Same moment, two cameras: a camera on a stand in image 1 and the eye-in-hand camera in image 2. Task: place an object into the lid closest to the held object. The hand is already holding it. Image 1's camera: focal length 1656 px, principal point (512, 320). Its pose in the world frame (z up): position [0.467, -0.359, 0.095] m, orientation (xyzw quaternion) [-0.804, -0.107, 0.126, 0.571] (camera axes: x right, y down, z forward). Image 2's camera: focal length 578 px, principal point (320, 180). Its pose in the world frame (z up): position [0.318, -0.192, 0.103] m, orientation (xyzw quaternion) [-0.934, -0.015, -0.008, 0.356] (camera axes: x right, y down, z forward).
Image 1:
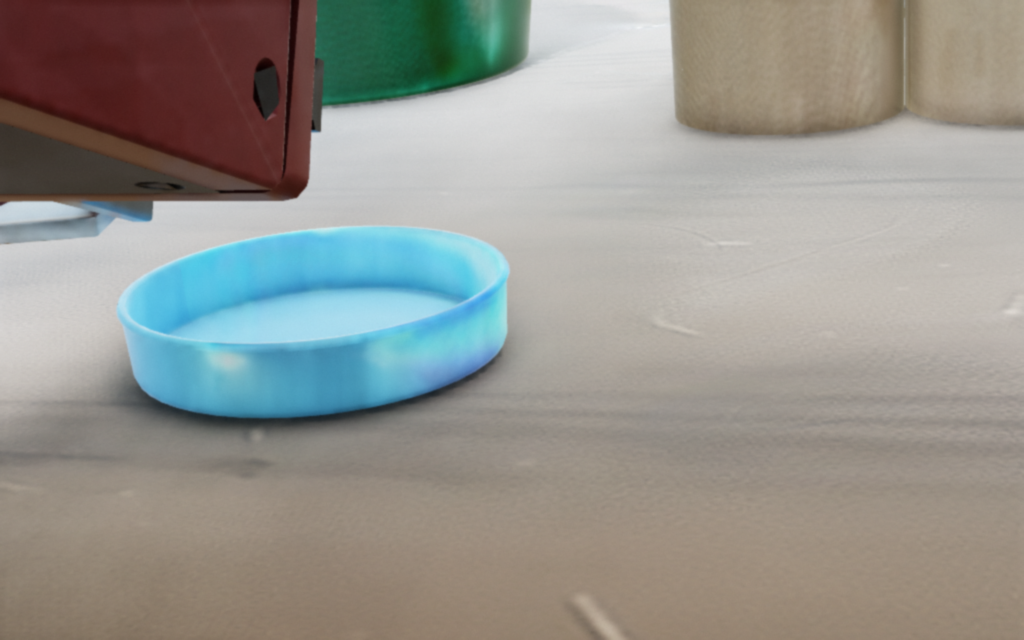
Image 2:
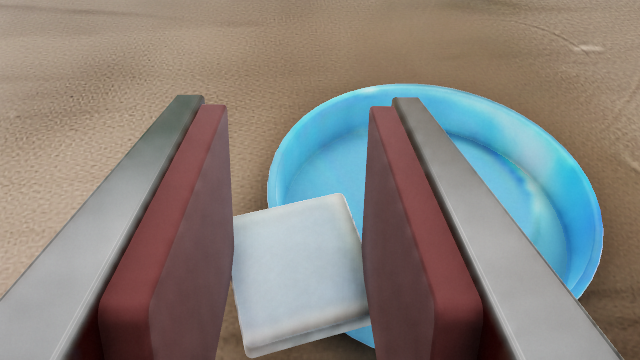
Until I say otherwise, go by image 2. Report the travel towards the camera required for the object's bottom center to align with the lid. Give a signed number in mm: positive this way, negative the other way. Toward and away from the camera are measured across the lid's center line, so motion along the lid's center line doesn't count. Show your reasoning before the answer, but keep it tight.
Image 2: bottom at (299, 273), lid at (432, 186)
Image 1: bottom at (55, 223), lid at (314, 278)
Let g be the gap along the axis, d the offset away from image 2's camera, and s the offset to the right in image 2
s ≈ -19.6 mm
In image 2 it looks -16.6 mm out along the axis: 0.68 g + 0.73 d + 0.09 s = -16.6
In image 1 it looks 13.2 mm out along the axis: 0.96 g + 0.23 d - 0.17 s = 13.2
Solving: g = 19.5 mm, d = -38.5 mm
=> -38.5
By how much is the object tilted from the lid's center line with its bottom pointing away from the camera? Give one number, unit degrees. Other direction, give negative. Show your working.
If it were straight, the object would be seen about 33° from end-on
It's seen about 33° from end-on
Its top leans 33 - 33 = 0°
=> 0
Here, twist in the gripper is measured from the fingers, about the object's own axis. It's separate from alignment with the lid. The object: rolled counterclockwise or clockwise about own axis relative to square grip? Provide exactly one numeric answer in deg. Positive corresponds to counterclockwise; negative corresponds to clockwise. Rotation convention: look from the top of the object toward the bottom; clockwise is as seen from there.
14
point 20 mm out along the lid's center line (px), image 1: (300, 165)
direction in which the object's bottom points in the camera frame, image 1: [0.08, 0.95, 0.31]
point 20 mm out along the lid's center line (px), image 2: (450, 113)
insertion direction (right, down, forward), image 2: [-0.03, 0.67, 0.75]
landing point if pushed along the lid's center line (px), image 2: (299, 336)
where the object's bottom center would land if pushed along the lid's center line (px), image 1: (76, 340)
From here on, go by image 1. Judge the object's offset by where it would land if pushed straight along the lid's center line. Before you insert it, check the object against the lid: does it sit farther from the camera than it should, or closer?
Closer
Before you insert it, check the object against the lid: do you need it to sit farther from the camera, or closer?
Farther
